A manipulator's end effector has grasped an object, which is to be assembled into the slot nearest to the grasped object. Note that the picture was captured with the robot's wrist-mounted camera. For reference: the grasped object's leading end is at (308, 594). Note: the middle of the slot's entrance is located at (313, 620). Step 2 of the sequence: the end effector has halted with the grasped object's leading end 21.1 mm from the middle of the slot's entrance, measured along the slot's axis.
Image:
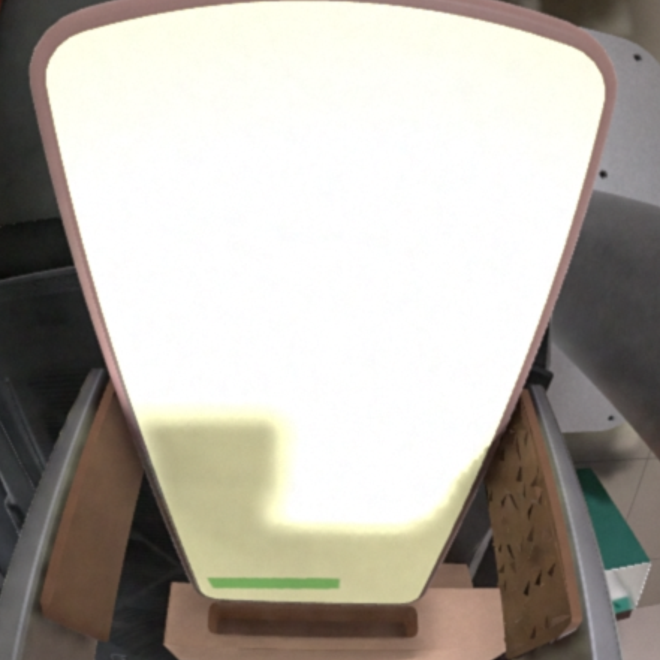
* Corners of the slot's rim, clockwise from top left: (209, 601), (416, 605), (419, 638), (206, 633)
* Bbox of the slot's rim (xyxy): [206, 601, 419, 638]
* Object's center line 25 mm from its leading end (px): (309, 557)
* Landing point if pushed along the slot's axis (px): (307, 614)
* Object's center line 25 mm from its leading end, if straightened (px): (310, 563)

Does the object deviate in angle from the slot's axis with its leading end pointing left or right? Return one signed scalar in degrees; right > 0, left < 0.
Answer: 0.7

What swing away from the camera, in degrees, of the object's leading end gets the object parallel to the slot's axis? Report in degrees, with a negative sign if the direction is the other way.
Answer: 4.5

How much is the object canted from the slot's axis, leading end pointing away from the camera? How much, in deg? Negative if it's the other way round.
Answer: -4.5

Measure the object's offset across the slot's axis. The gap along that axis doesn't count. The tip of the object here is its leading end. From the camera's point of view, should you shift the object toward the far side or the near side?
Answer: The near side

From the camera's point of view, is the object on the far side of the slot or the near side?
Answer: The far side
